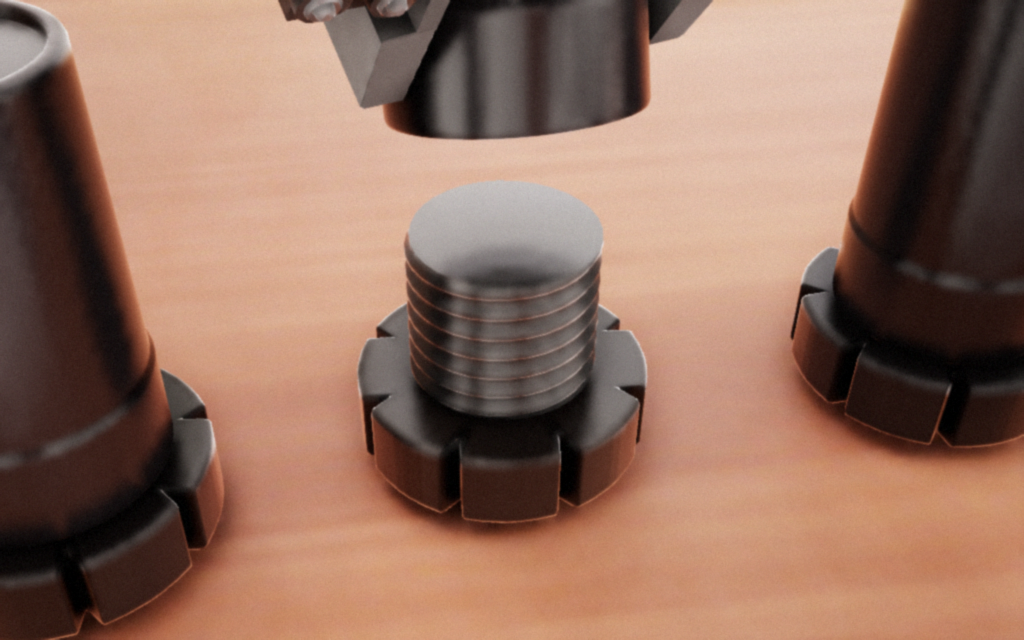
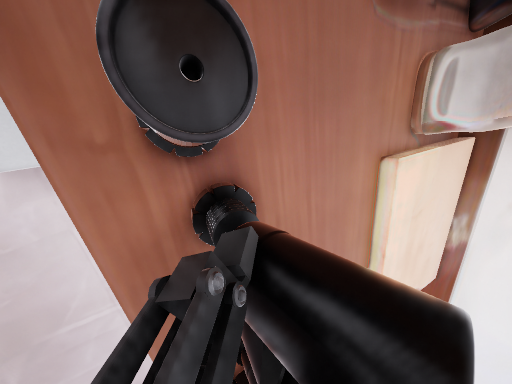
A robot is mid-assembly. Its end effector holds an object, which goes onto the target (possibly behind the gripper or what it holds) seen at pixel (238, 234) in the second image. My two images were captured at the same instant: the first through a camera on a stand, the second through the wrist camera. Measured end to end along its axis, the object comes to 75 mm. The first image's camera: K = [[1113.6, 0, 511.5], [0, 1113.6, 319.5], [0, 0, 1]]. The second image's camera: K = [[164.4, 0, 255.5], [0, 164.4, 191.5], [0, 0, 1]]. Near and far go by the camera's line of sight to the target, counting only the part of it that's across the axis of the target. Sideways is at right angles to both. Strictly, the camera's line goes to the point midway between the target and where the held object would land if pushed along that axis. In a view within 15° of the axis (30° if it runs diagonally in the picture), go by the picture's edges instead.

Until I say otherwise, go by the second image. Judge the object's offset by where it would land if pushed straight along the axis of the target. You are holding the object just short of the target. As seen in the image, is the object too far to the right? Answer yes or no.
No
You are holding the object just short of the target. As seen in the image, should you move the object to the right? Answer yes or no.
Yes
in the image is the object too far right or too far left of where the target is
too far left
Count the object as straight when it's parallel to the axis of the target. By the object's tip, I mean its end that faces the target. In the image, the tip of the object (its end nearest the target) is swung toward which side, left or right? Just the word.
left
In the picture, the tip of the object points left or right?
left
